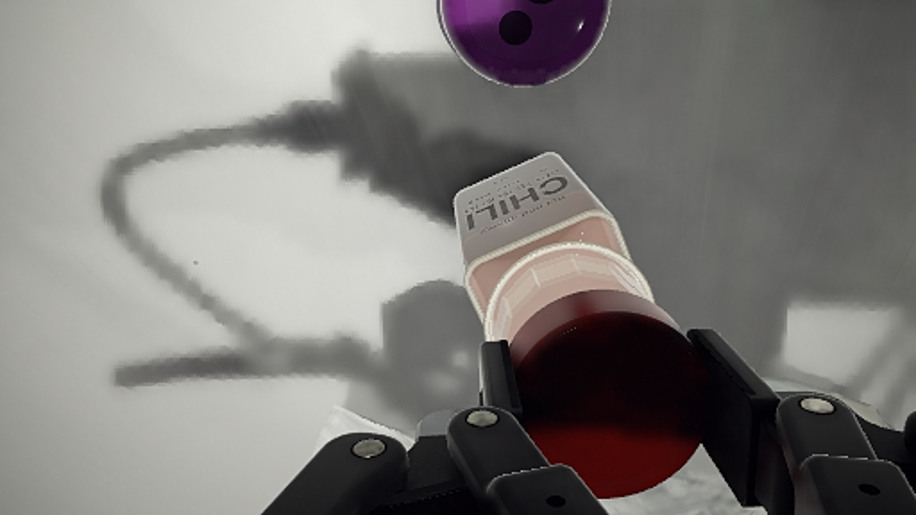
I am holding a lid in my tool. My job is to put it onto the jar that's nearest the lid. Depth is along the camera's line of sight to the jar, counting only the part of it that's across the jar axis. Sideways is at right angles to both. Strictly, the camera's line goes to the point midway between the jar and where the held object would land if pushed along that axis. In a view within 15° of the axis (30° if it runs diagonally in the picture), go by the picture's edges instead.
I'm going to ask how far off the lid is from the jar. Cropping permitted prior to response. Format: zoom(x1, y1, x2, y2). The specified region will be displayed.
zoom(340, 135, 720, 515)
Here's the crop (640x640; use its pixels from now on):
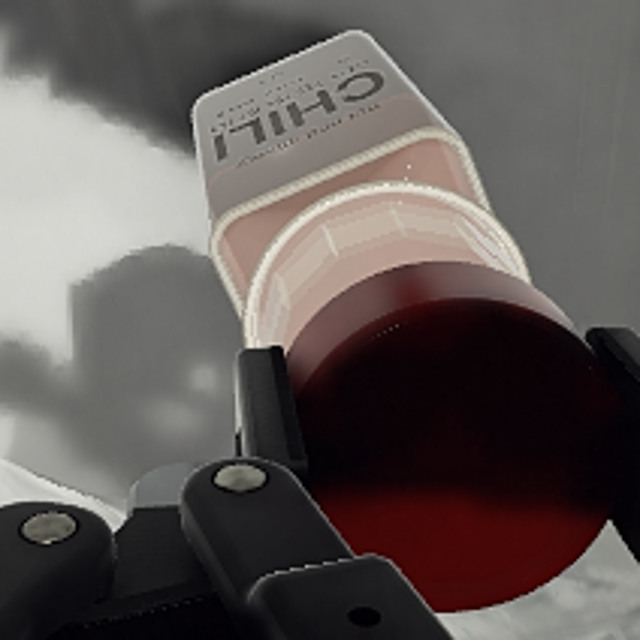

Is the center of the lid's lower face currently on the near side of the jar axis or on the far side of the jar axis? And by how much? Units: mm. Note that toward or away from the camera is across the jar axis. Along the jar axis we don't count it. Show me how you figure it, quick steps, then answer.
Leading end at (433, 414), jar at (406, 359)
Gap along the axis ≈ 2.8 mm
Pushed straight on, it lands at (428, 405)
Its miss has a component of 50.5 px to the far side
Scale that way ≈ 6.53 px/mm
Offset = 50.5 / 6.53 = 7.7 mm
Answer: 7.7 mm to the far side

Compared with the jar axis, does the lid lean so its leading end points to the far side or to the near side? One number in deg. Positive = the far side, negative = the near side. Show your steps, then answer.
If it were straight, the lid would be seen about 31° from end-on
It's seen about 28° from end-on
Its rear end leans 31 - 28 = 3° to the near side, so its leading end points to the far side
Answer: 3
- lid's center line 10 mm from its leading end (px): (449, 448)
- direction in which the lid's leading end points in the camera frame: [-0.02, -0.27, 0.96]
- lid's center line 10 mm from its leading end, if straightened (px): (450, 452)
